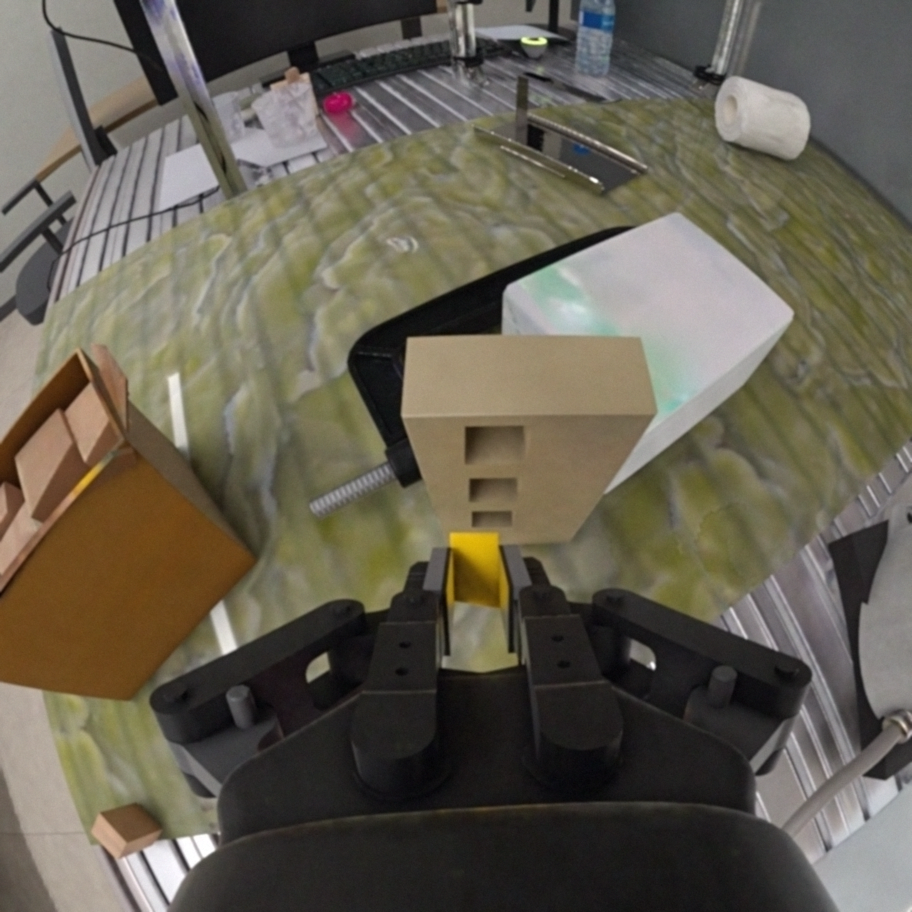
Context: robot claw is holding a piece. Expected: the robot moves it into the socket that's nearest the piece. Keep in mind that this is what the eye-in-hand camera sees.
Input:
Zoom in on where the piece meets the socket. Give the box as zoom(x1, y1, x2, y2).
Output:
zoom(380, 420, 610, 650)
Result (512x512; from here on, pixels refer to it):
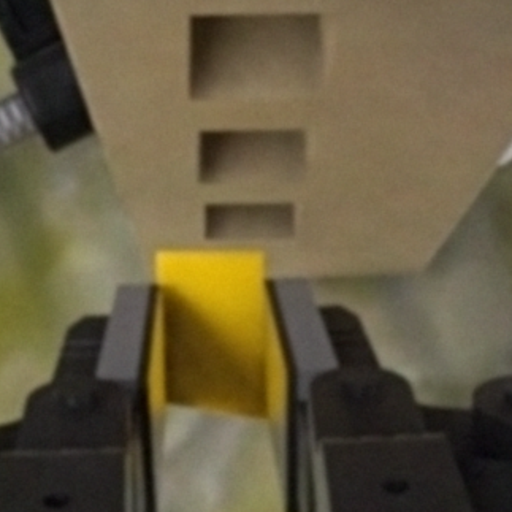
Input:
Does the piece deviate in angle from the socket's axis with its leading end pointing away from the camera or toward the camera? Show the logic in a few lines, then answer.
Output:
If it were straight, the piece would be seen about 76° from end-on
It's seen about 82° from end-on
Its tail end leans 82 - 76 = 6° away from the camera, so its leading end points toward the camera
Answer: toward
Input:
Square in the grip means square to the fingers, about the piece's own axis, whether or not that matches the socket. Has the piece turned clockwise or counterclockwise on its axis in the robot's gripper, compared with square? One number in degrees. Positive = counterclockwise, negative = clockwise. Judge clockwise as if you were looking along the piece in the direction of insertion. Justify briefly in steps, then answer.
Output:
Across its leading end, its midline runs from (160, 261) to (261, 260)
Square in the fingers, that would run from (160, 260) to (261, 260)
So it's rolled about 1° counterclockwise
Answer: 1
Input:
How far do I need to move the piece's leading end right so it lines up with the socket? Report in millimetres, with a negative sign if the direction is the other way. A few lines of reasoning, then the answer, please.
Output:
Leading end at (211, 261), socket at (254, 158)
Gap along the axis ≈ 20.2 mm
Pushed straight in, it lands at (211, 148)
Its miss has a component of 42.9 px left
Scale that way ≈ 5.66 px/mm
Offset = 42.9 / 5.66 = 7.6 mm
Answer: 7.6
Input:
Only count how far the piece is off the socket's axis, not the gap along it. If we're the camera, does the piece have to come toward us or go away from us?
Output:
away from us
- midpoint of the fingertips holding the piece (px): (214, 356)
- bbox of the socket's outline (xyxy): [192, 128, 318, 184]
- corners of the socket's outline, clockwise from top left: (192, 130), (318, 128), (307, 182), (198, 184)
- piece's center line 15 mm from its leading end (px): (211, 350)
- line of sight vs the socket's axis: 70 deg
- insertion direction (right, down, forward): [0.01, -0.91, 0.41]
